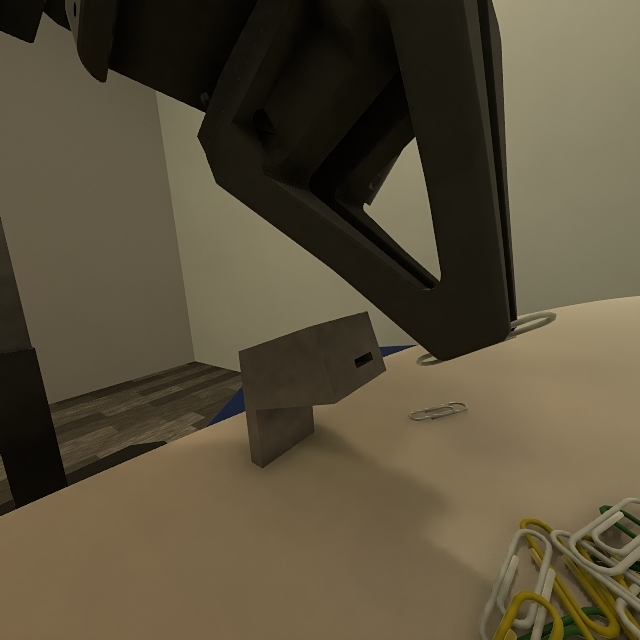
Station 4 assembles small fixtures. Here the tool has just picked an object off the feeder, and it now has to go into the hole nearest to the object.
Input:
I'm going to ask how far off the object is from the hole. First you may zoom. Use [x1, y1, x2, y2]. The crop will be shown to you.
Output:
[270, 190, 570, 490]
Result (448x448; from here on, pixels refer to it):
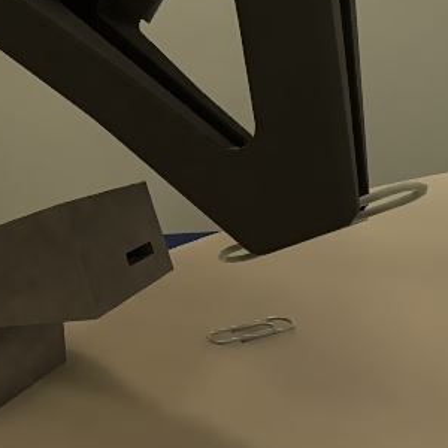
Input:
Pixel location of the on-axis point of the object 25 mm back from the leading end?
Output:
(389, 200)
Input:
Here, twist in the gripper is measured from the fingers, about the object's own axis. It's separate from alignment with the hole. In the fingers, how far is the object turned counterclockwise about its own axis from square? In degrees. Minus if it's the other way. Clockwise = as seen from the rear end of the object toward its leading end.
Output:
-22
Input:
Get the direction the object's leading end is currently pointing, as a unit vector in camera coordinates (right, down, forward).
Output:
[-0.65, 0.41, 0.64]
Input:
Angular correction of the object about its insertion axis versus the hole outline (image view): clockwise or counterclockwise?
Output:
counterclockwise
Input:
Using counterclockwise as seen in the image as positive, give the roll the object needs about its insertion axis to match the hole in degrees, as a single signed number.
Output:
25
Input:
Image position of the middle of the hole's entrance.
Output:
(140, 253)
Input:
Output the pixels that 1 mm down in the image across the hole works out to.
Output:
5.2
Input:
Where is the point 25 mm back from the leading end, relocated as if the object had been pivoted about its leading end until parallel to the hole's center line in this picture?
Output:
(404, 231)
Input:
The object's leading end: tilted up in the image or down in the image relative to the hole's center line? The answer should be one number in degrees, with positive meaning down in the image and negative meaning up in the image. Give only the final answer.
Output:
10
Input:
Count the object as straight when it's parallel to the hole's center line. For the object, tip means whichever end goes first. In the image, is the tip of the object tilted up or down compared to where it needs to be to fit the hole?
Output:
down
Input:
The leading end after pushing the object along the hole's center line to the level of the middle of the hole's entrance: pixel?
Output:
(143, 272)
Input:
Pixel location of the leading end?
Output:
(221, 260)
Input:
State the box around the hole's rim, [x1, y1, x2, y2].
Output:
[126, 242, 153, 265]
